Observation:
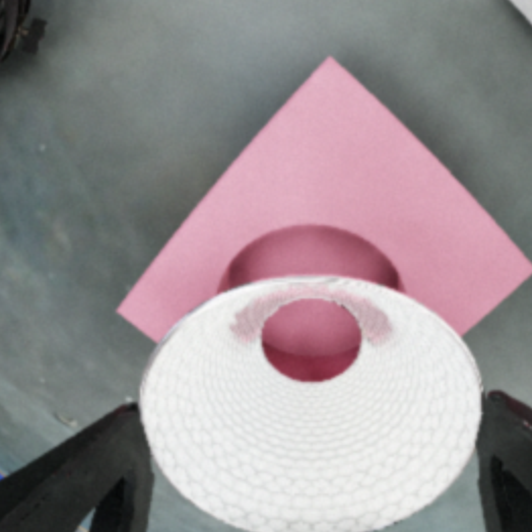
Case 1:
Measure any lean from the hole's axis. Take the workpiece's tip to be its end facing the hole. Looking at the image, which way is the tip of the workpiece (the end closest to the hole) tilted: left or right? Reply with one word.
left

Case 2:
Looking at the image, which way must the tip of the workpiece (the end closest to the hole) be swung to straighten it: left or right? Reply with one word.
right

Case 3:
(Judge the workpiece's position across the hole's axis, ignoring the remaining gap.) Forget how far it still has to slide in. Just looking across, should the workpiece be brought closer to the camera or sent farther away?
closer

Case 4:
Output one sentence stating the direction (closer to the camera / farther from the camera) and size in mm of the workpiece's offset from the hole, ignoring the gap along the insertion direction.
The workpiece is 6.6 mm farther from the camera.

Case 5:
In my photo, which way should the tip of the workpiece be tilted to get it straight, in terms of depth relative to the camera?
Toward the camera

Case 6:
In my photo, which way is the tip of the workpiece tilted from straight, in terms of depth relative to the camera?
Away from the camera

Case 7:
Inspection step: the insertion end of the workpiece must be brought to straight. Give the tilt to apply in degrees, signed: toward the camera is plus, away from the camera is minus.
3.6°
